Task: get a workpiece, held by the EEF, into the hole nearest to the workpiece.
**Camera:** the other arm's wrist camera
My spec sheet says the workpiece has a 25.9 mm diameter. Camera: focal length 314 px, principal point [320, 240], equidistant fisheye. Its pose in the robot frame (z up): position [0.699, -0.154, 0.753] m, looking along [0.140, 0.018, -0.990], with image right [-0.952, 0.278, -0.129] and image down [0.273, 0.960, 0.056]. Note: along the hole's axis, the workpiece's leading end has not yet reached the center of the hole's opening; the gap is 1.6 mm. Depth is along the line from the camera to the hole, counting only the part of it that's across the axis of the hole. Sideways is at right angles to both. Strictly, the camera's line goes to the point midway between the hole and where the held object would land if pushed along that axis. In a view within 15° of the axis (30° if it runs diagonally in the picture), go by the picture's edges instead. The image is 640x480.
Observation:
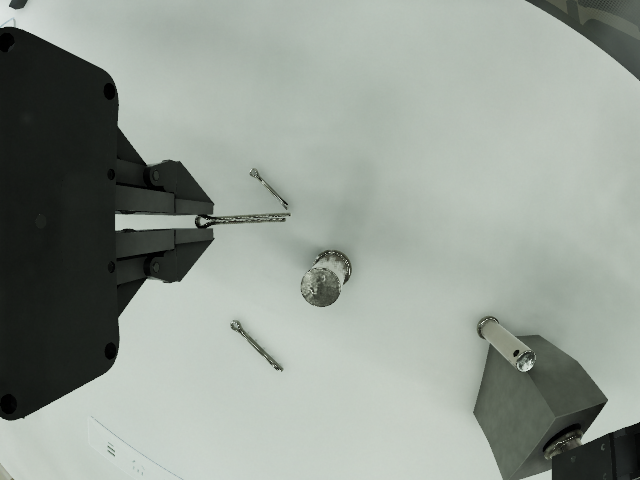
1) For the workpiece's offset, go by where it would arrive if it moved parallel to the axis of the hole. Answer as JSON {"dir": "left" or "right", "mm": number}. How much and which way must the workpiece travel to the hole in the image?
{"dir": "right", "mm": 1.0}

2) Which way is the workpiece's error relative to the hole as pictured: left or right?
Left

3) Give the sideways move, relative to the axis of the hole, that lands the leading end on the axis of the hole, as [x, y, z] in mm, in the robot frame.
[-0.7, -0.8, 0.2]

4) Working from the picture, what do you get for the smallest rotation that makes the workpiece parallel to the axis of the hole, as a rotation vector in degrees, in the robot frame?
[4, 0, 0]

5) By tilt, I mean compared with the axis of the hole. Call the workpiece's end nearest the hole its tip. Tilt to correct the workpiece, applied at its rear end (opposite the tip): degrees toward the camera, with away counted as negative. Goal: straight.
4°

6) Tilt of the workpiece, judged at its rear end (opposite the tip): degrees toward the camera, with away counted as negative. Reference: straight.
-4°

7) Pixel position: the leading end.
[562, 441]

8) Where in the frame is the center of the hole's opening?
[562, 438]

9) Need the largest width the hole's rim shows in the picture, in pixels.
47 px

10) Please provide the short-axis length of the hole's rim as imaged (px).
14 px

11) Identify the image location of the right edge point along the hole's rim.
[581, 425]

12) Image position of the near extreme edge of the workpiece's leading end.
[559, 436]

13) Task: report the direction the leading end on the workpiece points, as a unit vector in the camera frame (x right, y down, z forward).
[0.03, -0.41, 0.91]

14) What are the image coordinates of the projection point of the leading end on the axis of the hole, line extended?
[563, 440]

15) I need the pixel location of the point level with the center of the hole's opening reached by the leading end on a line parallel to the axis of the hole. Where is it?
[561, 440]

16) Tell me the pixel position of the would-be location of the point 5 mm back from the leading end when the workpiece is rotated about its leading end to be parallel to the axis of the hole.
[565, 448]
